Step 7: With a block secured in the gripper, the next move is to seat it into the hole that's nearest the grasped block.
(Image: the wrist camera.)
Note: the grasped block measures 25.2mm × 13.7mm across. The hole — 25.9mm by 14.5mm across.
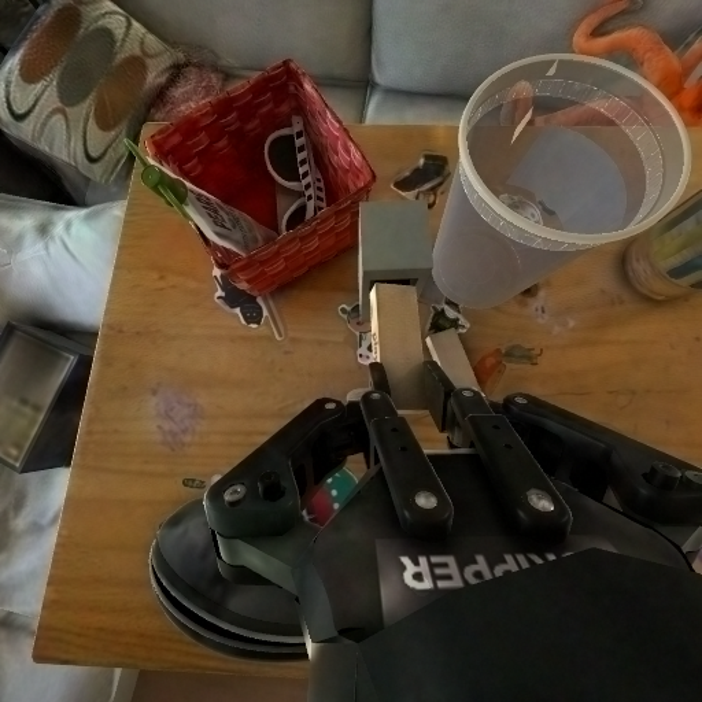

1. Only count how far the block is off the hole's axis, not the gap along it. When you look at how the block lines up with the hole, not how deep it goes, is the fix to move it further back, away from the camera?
Yes

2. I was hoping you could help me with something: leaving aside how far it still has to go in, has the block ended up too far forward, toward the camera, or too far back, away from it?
forward

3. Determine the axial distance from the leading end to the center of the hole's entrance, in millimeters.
10

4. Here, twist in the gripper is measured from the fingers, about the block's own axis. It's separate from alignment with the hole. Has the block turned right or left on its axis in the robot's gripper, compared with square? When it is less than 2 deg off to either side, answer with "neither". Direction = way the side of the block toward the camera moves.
right

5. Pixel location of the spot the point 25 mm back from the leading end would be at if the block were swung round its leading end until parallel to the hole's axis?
(394, 329)

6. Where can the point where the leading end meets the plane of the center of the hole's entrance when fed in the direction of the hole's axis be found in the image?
(391, 274)

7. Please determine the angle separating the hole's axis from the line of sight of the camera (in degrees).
66

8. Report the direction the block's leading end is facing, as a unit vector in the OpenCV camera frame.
[-0.02, -0.94, 0.34]

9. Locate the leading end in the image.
(392, 290)

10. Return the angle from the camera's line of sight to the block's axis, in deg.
59

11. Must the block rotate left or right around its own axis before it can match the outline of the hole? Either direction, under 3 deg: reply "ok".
left

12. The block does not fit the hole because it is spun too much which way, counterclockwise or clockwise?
clockwise

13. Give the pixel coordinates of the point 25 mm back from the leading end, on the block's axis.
(395, 327)

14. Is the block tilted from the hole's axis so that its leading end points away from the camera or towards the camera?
away

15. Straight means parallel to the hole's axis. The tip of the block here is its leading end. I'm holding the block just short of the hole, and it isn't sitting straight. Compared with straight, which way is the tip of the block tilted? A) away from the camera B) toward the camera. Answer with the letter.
A

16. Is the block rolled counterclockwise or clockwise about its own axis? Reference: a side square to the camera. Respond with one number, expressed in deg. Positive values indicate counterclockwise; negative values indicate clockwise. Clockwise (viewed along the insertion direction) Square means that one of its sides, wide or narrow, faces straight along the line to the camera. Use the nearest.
-20

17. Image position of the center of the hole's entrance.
(392, 284)
